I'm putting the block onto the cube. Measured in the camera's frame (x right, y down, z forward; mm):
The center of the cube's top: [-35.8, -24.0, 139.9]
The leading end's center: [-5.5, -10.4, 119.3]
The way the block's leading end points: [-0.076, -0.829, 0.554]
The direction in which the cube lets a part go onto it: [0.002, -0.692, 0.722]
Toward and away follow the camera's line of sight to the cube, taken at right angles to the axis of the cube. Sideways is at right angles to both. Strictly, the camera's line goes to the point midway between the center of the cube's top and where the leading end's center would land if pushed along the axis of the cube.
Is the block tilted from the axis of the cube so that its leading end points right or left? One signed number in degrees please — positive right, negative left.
-8
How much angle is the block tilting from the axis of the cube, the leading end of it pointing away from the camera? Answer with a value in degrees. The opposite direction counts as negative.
-11
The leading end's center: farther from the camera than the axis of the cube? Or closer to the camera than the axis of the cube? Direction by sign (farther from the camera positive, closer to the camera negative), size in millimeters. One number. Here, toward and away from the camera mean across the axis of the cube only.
-12
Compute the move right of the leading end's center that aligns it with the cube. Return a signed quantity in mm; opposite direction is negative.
-28
